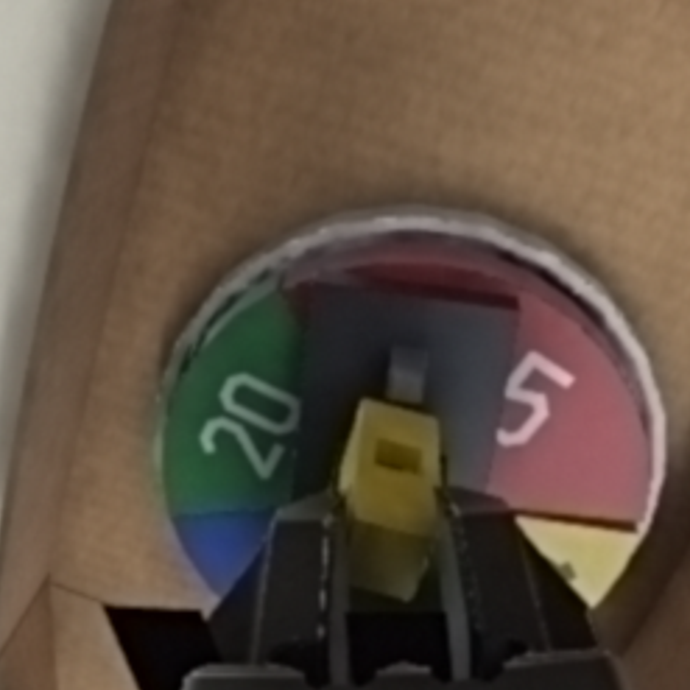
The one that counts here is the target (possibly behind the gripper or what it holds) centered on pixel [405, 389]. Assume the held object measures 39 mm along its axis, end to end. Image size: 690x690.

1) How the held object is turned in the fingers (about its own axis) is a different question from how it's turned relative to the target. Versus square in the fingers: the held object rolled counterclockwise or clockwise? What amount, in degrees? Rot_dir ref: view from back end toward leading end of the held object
19° clockwise
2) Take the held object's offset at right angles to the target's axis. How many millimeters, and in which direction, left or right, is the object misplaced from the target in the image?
1.9 mm, left
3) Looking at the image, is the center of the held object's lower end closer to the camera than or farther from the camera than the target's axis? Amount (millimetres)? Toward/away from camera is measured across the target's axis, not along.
9.3 mm farther
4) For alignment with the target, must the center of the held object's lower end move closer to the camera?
yes
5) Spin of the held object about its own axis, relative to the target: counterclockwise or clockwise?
clockwise
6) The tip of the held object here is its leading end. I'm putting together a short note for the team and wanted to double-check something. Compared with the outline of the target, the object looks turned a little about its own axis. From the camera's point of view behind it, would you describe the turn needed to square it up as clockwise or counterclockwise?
Counterclockwise
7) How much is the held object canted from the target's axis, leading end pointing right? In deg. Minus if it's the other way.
-2
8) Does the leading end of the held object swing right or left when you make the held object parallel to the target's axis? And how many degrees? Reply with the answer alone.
2° right
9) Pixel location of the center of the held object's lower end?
[389, 440]
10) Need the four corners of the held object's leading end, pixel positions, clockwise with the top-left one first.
[363, 397], [437, 418], [414, 481], [342, 462]
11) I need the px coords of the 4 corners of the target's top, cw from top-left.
[391, 373], [423, 377], [418, 405], [387, 401]
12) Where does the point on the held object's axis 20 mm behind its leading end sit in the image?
[386, 496]
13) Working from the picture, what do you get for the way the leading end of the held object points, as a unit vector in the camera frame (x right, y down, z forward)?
[0.09, -0.35, 0.93]
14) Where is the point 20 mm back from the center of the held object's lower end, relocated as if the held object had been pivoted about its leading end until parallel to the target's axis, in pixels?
[382, 497]
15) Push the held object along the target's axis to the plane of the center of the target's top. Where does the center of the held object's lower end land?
[390, 433]
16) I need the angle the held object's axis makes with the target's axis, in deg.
2
